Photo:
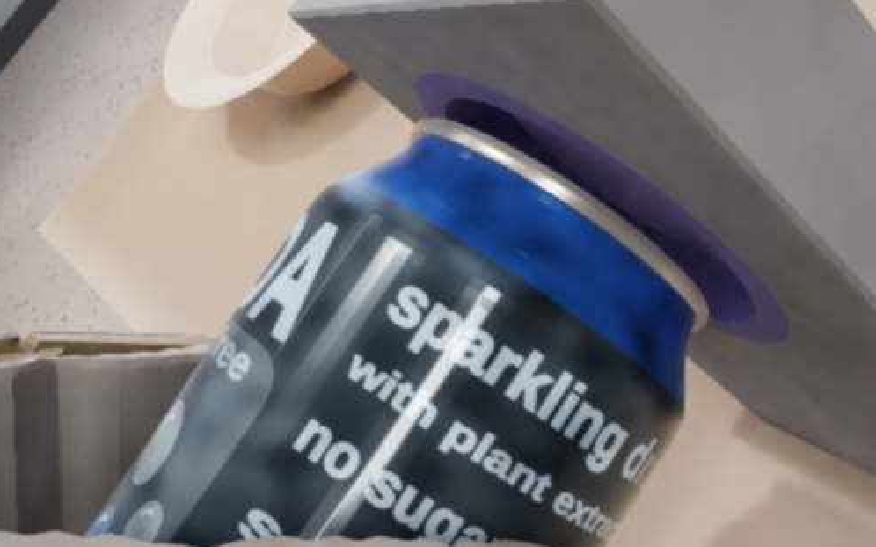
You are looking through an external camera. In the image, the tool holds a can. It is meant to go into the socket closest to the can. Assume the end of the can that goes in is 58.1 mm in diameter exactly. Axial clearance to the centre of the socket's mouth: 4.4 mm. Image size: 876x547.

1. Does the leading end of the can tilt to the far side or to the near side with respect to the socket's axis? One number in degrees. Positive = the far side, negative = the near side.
0
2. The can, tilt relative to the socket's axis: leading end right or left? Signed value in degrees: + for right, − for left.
-1
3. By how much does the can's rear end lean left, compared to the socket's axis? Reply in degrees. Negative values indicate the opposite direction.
-1
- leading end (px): (562, 221)
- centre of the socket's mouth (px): (596, 217)
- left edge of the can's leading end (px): (418, 124)
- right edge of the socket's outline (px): (747, 323)
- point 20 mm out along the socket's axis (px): (526, 318)
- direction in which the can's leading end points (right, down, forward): [0.55, -0.83, 0.13]
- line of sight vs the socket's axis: 78°
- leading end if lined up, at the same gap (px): (581, 239)
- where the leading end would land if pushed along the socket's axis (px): (578, 199)
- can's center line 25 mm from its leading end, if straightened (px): (471, 352)
